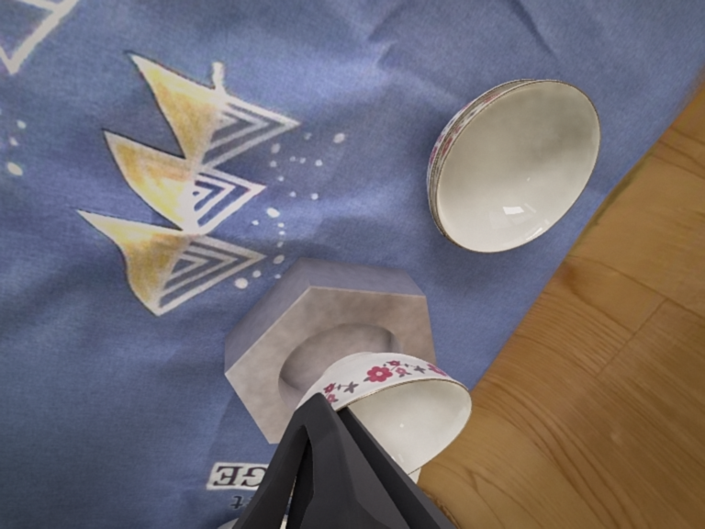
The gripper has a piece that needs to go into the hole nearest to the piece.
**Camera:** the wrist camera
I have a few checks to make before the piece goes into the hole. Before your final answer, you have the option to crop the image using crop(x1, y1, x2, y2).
crop(130, 179, 480, 529)
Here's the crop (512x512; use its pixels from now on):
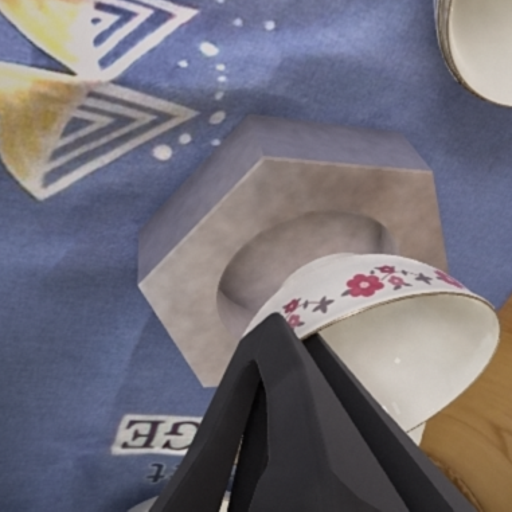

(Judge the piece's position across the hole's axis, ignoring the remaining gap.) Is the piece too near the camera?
Yes

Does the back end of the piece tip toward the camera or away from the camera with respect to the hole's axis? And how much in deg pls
away, 8°

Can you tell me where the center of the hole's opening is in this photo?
[312, 285]

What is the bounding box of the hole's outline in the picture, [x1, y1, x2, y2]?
[216, 209, 399, 352]

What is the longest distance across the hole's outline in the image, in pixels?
192 px

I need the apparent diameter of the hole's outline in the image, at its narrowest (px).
131 px

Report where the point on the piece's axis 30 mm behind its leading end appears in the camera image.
[358, 368]

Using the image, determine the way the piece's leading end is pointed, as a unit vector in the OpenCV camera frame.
[-0.33, -0.58, 0.74]

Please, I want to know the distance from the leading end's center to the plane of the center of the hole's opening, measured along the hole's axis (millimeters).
33.4 mm

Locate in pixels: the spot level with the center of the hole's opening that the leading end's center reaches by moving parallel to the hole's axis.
[303, 229]

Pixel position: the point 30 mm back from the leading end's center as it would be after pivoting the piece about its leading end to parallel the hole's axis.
[354, 361]

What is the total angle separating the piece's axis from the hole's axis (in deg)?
8°
